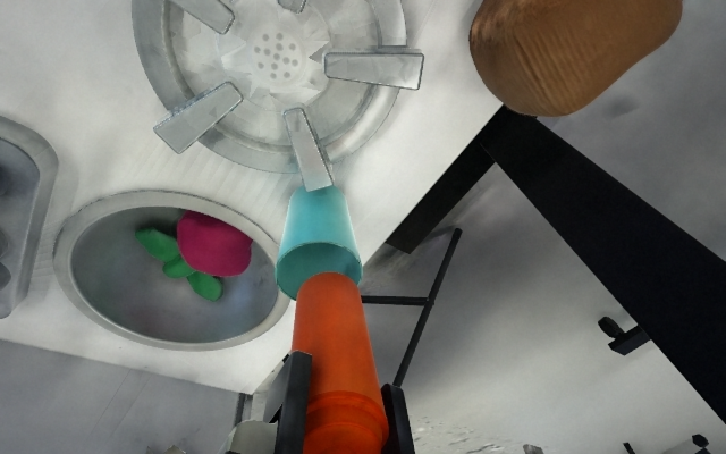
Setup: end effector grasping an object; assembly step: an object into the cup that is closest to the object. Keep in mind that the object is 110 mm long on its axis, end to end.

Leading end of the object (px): (328, 299)
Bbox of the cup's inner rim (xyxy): [276, 242, 360, 303]
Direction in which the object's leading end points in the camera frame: [-0.11, -0.35, 0.93]
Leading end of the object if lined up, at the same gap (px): (319, 288)
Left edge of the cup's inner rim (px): (276, 277)
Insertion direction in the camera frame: [-0.11, -0.60, 0.79]
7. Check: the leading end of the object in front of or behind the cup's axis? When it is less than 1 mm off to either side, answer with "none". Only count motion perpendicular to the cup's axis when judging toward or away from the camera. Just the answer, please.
Behind
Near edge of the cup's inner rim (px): (317, 242)
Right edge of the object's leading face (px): (360, 297)
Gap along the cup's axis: 9 mm
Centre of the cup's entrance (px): (319, 275)
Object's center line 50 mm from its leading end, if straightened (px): (332, 387)
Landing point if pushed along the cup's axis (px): (328, 286)
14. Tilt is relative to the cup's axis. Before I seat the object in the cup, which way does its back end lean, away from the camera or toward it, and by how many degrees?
Toward the camera, by 16 degrees.
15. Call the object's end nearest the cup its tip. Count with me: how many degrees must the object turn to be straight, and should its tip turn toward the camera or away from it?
16 degrees, toward the camera.
